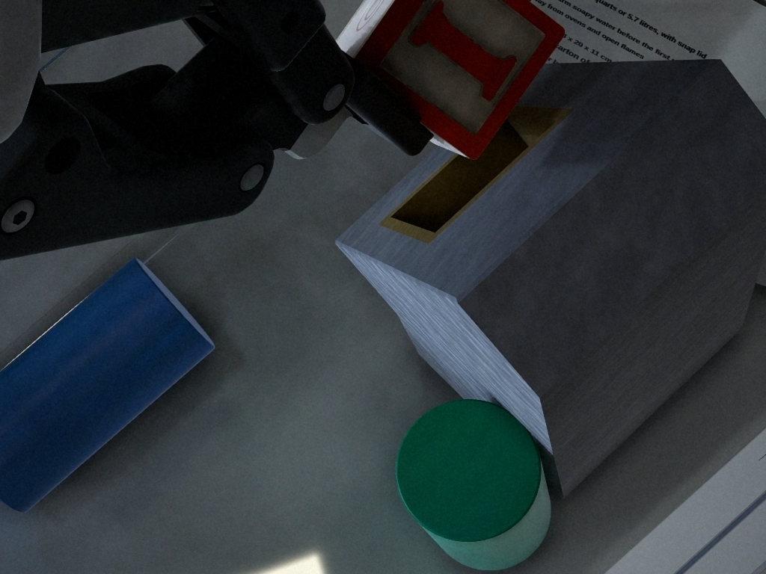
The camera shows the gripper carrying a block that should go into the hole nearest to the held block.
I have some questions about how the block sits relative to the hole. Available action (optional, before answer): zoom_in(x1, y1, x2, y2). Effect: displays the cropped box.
zoom_in(330, 0, 740, 410)
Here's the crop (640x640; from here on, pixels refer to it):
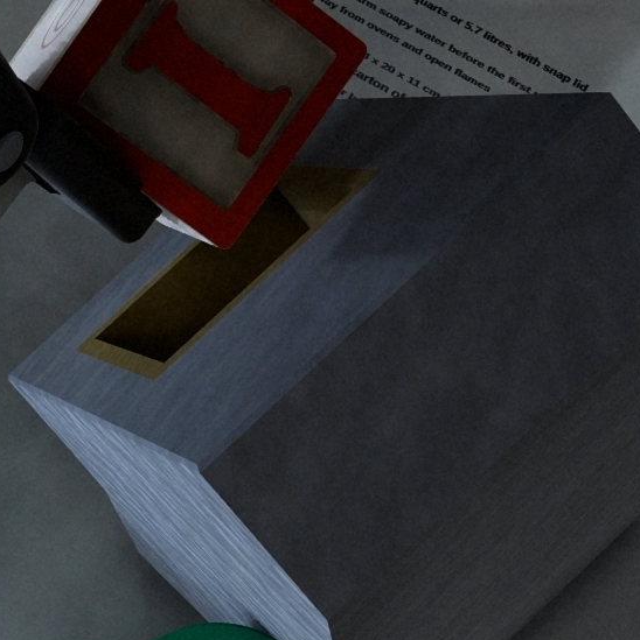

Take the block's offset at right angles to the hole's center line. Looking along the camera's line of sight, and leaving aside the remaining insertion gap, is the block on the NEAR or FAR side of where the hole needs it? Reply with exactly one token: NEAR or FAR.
FAR

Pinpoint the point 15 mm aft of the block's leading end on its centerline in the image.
[169, 71]

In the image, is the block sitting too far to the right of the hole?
Yes

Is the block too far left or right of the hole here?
right

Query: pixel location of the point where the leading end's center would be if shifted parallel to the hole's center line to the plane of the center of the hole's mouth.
[301, 187]

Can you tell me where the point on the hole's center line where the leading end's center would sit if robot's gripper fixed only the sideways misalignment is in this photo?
[182, 220]

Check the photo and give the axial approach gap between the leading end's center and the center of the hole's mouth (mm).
7.3

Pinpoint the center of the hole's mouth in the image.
[220, 265]

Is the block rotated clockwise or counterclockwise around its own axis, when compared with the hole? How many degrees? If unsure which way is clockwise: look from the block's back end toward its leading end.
4 deg clockwise

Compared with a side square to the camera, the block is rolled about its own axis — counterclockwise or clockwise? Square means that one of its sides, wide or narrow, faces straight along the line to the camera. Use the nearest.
Counterclockwise

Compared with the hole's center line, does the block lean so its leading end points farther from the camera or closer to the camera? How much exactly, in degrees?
2 deg farther

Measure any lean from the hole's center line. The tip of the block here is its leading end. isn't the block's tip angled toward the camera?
no

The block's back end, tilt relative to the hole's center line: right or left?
Left

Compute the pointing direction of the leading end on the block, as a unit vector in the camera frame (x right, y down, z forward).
[0.79, 0.55, 0.26]

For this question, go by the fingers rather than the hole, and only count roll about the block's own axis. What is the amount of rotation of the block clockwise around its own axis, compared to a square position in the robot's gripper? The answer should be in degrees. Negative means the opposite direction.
-1
